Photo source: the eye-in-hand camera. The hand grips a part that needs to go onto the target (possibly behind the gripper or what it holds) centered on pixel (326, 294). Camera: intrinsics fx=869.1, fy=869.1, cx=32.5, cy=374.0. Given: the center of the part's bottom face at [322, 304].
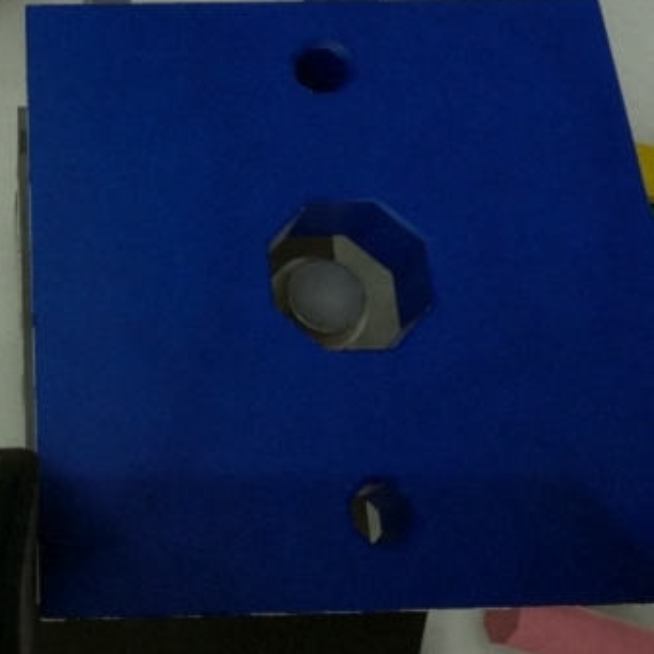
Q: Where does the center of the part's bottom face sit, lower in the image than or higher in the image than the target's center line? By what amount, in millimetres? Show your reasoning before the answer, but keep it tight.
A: Bottom at [322, 304], target at [326, 294]
Gap along the axis ≈ 1.8 mm
Pushed straight on, it lands at [318, 308]
Its miss has a component of 13.9 px down in the image
Scale that way ≈ 6.17 px/mm
Offset = 13.9 / 6.17 = 2.3 mm
Answer: lower, 2.3 mm
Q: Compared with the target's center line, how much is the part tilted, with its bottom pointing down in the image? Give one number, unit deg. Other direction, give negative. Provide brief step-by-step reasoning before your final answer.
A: Bottom at [322, 304]
10 mm back along its center line: [345, 278]
If it were straight, that would be at [347, 280]
The difference has a component of 1.6 px up in the image
At about 6.72 px/mm, that's 1.6 / 6.72 = 0.2 mm
Its top leans asin(0.2 / 10) = 1° that way, so its bottom points down in the image
Answer: 1
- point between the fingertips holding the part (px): [352, 499]
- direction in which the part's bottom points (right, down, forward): [-0.01, 0.28, 0.96]
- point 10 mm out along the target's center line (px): [351, 270]
